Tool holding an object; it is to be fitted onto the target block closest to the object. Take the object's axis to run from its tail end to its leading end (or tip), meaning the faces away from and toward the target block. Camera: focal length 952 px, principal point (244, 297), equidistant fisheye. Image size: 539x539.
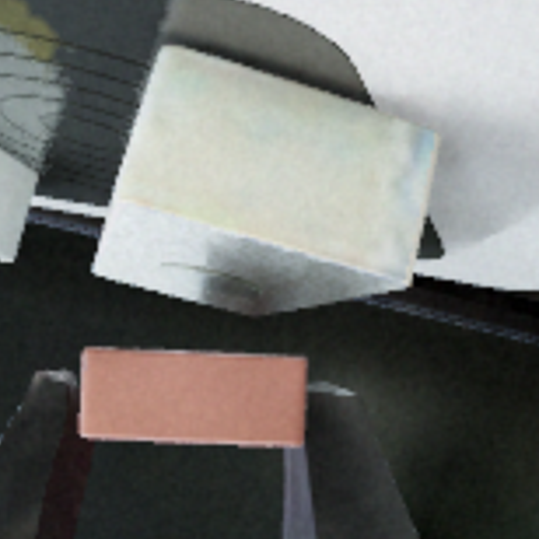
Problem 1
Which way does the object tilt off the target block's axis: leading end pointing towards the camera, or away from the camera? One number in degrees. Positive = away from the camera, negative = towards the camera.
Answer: -3

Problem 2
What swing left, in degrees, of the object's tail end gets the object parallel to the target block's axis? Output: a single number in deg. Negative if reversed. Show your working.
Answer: Leading end at (195, 349)
10 mm back along its center line: (193, 417)
If it were straight, that would be at (179, 415)
The difference has a component of 13.6 px right
At about 6.75 px/mm, that's 13.6 / 6.75 = 2.0 mm
Its tail end leans asin(2.0 / 10) = 12° that way, so its leading end points left
Answer: 12

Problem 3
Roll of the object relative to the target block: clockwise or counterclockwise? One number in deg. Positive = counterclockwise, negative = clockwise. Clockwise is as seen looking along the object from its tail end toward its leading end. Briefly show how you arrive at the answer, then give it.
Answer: Across its leading end, its midline runs from (112, 346) to (279, 353)
Matched to the target block, that would run from (111, 346) to (277, 353)
So it's rolled about 9° counterclockwise
Answer: 9

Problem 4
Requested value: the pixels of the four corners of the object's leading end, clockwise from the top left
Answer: (81, 342), (309, 351), (262, 354), (129, 348)

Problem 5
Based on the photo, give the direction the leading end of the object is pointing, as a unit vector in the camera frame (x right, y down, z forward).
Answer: [0.04, -1.00, 0.06]

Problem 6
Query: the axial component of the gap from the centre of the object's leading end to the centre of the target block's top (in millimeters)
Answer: 10.5 mm

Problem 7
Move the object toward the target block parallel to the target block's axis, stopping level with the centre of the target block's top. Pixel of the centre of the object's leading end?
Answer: (212, 281)

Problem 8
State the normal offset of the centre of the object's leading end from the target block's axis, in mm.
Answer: 2.0 mm
